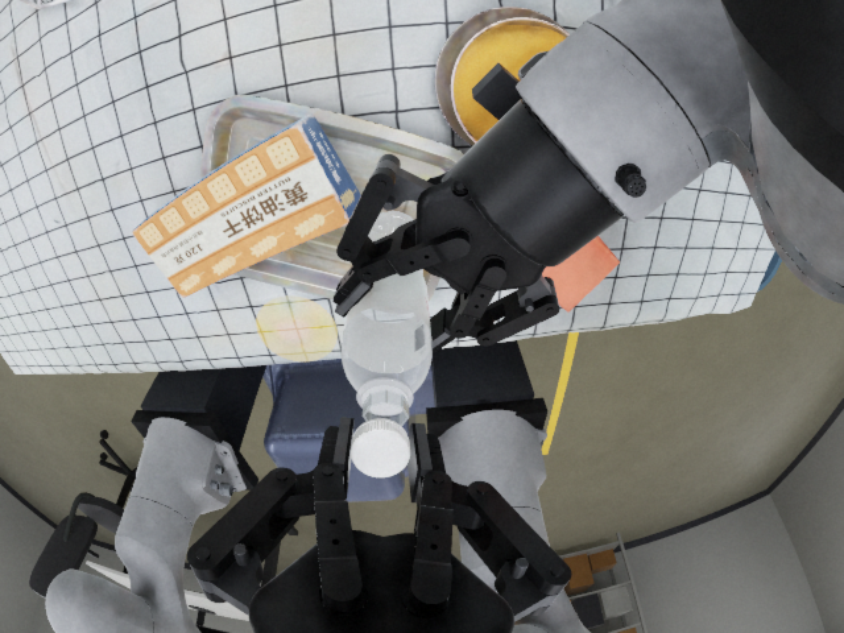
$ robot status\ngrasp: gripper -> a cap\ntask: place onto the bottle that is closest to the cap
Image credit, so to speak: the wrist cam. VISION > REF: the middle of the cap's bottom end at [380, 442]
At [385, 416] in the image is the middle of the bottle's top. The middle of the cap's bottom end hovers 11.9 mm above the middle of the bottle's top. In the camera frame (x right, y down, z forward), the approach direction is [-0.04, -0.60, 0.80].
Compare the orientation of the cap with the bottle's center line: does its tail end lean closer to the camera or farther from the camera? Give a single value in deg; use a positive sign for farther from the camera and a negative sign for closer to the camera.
-24
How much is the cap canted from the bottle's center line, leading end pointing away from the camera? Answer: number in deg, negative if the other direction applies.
24
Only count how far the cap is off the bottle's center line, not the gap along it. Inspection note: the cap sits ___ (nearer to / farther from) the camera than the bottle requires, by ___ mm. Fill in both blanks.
Farther from, 7.1 mm
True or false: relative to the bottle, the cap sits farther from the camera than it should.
True
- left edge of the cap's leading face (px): [352, 441]
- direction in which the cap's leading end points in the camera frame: [-0.09, -0.24, 0.97]
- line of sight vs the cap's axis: 32°
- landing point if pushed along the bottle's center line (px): [381, 424]
